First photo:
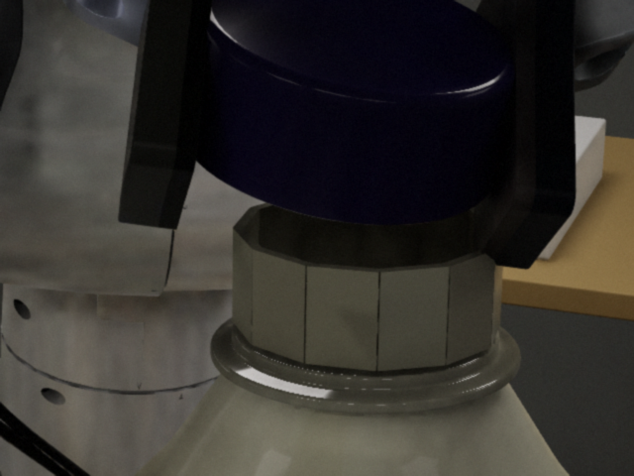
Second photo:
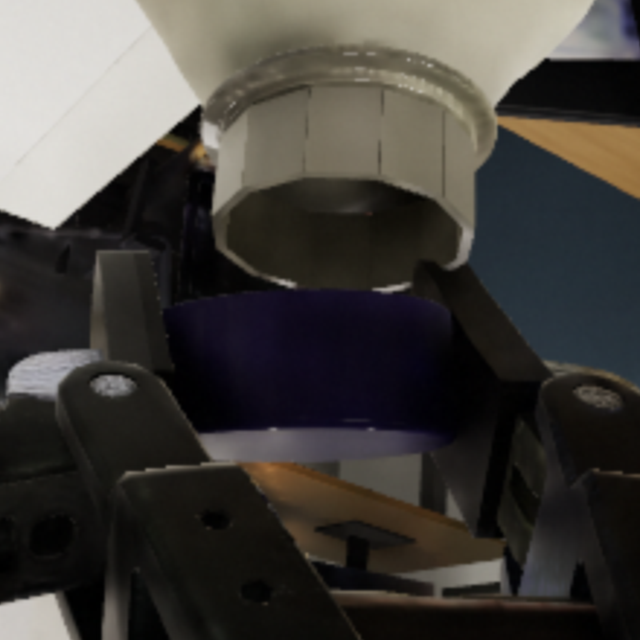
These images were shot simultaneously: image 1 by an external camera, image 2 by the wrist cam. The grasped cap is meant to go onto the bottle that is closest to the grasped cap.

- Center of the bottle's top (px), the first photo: (369, 227)
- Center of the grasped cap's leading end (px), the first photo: (336, 150)
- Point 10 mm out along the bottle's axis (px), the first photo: (371, 153)
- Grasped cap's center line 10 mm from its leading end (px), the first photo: (350, 78)
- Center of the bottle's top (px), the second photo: (339, 238)
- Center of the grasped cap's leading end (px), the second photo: (292, 320)
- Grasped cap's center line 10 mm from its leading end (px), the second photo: (294, 394)
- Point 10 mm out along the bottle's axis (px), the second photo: (336, 305)
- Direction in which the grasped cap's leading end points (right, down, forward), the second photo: [0.02, -0.96, 0.29]
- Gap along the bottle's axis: 11 mm
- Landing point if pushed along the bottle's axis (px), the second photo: (297, 245)
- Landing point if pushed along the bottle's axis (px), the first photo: (334, 236)

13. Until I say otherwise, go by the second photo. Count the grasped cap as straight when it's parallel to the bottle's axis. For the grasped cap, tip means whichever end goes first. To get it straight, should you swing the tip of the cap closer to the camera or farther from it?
farther

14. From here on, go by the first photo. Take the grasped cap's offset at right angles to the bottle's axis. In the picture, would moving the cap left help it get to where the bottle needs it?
No

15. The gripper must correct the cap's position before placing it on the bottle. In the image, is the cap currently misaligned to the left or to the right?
To the left
